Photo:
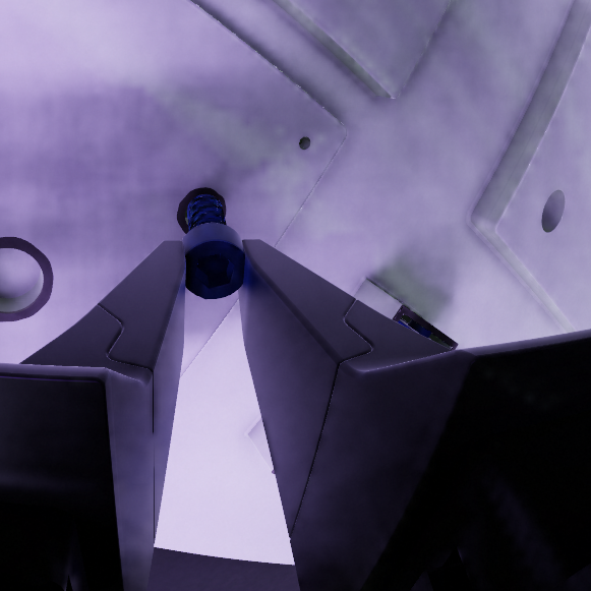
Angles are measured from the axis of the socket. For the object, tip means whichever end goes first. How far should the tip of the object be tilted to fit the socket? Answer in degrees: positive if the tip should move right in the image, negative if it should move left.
-17°
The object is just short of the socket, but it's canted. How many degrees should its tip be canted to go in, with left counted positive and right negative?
+17°
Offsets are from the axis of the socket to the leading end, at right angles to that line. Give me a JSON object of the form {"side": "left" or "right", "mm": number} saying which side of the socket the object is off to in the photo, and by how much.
{"side": "left", "mm": 1.1}
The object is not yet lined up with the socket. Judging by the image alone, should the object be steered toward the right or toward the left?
Toward the right
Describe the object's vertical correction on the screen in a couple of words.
Move it down
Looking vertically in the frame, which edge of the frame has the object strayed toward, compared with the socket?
The top edge
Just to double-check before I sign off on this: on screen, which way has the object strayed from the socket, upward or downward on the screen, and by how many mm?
Upward, 2.5 mm
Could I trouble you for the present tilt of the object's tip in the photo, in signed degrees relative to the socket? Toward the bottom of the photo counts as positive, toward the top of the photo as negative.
-5°
